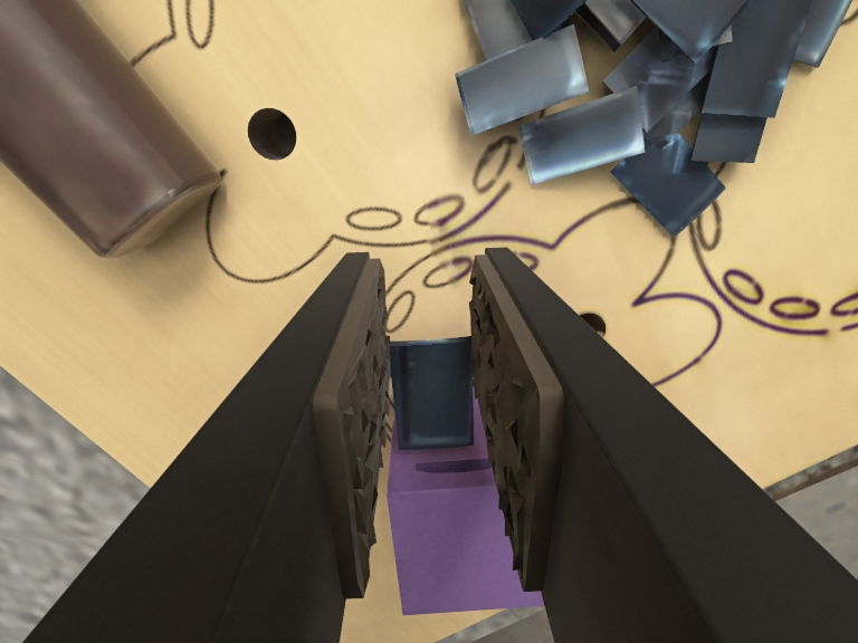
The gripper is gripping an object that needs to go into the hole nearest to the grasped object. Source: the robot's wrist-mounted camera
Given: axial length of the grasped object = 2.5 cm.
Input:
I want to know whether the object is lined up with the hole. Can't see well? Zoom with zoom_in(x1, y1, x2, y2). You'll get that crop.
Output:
zoom_in(350, 310, 590, 550)
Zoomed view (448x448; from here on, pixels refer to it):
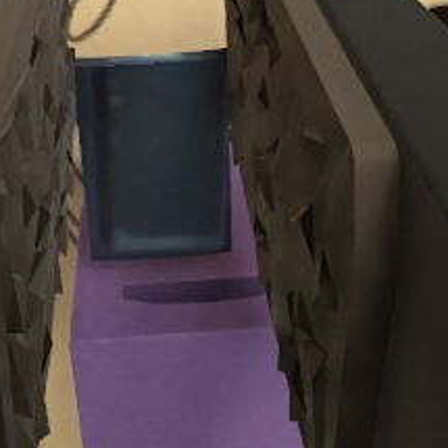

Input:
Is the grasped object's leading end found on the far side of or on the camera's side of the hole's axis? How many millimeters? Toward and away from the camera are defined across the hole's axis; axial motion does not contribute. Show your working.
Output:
Leading end at (161, 255), hole at (204, 291)
Gap along the axis ≈ 2.4 mm
Pushed straight in, it lands at (163, 272)
Its miss has a component of 21.3 px away from the camera
Scale that way ≈ 6.19 px/mm
Offset = 21.3 / 6.19 = 3.4 mm
Final answer: 3.4 mm to the far side

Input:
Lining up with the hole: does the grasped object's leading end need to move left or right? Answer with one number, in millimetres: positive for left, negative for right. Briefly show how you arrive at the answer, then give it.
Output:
Leading end at (161, 255), hole at (204, 291)
Gap along the axis ≈ 2.4 mm
Pushed straight in, it lands at (163, 272)
Its miss has a component of 40.1 px left
Scale that way ≈ 9.07 px/mm
Offset = 40.1 / 9.07 = 4.4 mm
Final answer: -4.4

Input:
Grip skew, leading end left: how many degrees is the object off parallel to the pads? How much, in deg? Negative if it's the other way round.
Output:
-1

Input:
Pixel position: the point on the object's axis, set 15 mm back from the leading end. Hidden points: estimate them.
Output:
(154, 139)

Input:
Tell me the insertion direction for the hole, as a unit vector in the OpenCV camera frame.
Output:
[0.06, 0.92, 0.39]

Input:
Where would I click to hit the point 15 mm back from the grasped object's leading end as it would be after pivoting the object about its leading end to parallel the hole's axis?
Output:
(153, 138)
